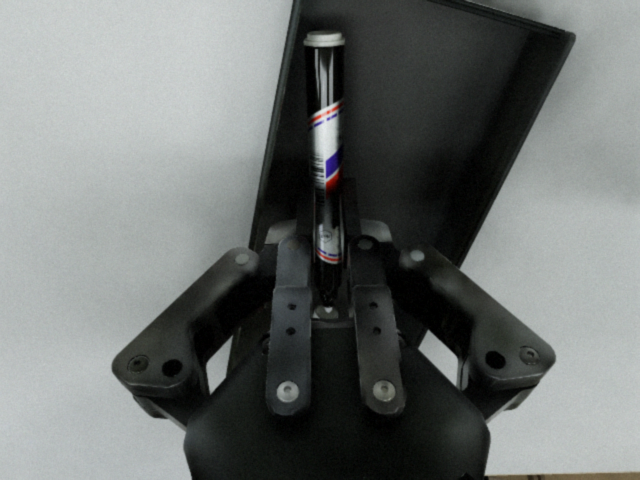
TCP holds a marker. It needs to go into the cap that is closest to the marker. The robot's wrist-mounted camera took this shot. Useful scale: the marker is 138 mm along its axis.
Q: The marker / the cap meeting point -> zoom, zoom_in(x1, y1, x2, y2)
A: zoom_in(300, 260, 400, 360)
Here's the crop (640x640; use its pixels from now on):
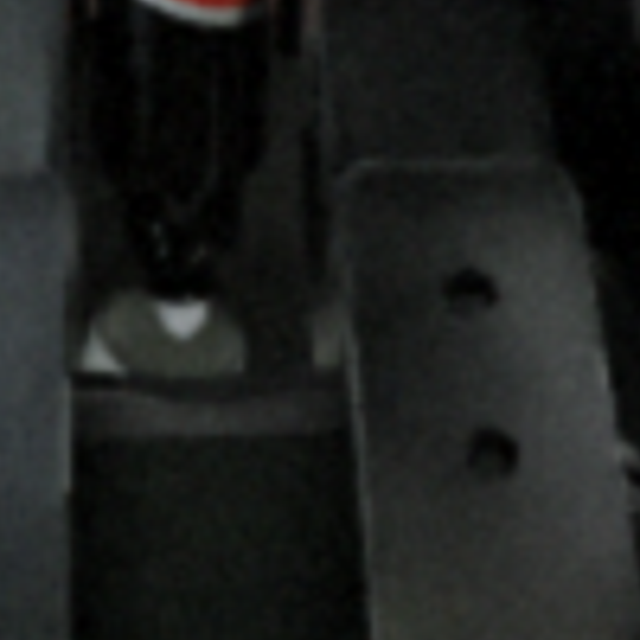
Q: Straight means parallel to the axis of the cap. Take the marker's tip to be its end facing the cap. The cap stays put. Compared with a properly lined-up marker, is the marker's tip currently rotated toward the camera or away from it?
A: The tip is rotated 3° away from the camera.
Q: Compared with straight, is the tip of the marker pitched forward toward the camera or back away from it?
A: The tip is pitched back away from the camera.
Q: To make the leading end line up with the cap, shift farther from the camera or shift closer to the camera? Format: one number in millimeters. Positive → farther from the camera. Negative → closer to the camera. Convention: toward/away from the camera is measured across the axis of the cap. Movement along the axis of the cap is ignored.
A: 5
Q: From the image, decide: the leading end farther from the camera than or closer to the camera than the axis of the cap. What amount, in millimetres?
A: closer, 5 mm
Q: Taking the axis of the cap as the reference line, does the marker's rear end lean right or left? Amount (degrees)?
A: left, 14°
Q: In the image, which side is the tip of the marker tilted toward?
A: Right
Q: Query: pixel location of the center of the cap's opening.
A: (170, 333)
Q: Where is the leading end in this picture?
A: (182, 333)
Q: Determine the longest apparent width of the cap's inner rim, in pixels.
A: 132 px
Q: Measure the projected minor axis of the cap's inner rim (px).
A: 86 px
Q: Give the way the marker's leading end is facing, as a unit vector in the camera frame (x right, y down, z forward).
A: [0.02, 0.84, 0.54]
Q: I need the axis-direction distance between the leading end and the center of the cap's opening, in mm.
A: 5 mm
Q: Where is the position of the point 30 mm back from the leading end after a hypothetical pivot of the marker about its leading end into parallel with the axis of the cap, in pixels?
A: (271, 57)
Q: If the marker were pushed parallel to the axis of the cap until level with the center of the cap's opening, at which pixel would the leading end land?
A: (169, 373)
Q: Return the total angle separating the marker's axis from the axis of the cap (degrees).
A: 14°
